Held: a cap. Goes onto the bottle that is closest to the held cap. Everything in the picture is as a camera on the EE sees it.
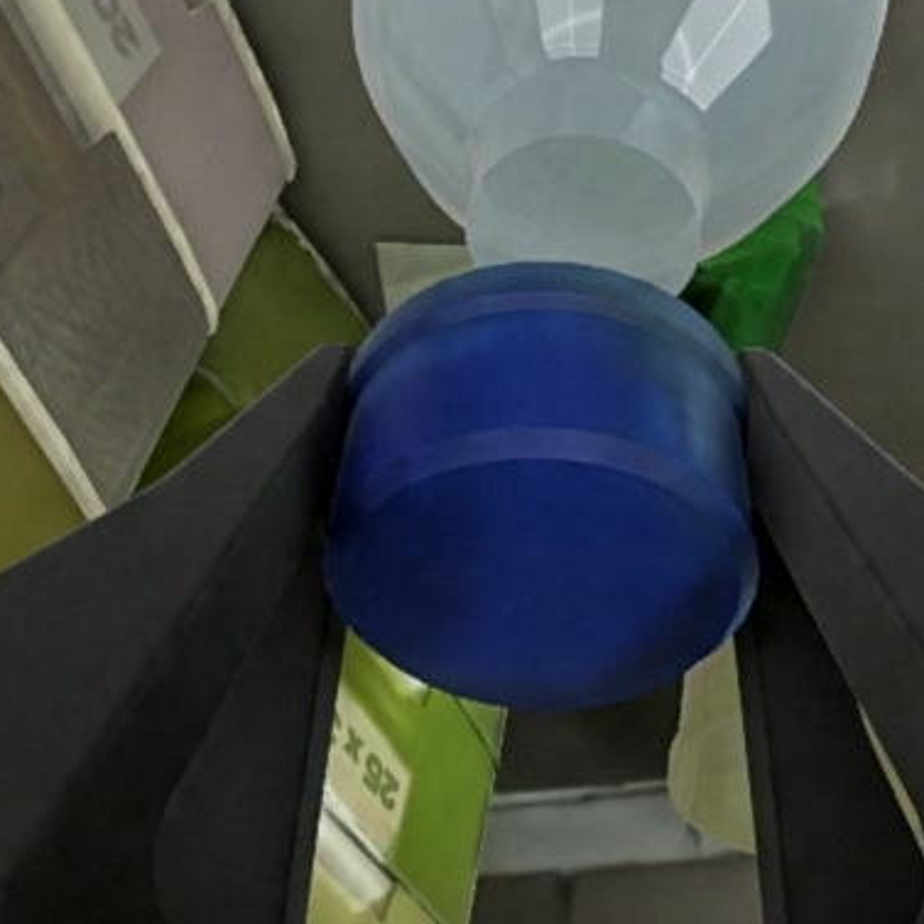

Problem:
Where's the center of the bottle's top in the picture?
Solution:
(582, 237)
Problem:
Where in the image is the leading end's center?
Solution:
(545, 424)
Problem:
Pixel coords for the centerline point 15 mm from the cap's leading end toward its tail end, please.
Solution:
(541, 550)
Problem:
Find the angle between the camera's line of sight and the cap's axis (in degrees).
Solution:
43
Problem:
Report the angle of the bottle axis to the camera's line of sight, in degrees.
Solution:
35
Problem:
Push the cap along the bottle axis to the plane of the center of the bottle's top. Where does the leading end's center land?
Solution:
(577, 217)
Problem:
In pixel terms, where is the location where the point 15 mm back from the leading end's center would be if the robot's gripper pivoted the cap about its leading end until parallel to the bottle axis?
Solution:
(525, 552)
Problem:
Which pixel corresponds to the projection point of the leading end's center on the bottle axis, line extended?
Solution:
(551, 445)
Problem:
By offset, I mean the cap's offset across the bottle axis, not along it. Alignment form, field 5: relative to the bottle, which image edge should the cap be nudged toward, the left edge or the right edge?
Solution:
Right edge
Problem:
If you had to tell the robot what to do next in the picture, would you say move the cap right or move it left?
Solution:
I'd say move it right.
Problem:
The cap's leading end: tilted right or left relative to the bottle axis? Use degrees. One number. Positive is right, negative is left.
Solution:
-5
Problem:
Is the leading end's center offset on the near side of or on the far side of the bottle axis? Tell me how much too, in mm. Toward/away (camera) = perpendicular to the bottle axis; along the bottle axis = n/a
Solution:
2.5 mm to the near side
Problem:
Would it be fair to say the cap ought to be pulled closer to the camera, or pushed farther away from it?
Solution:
pushed
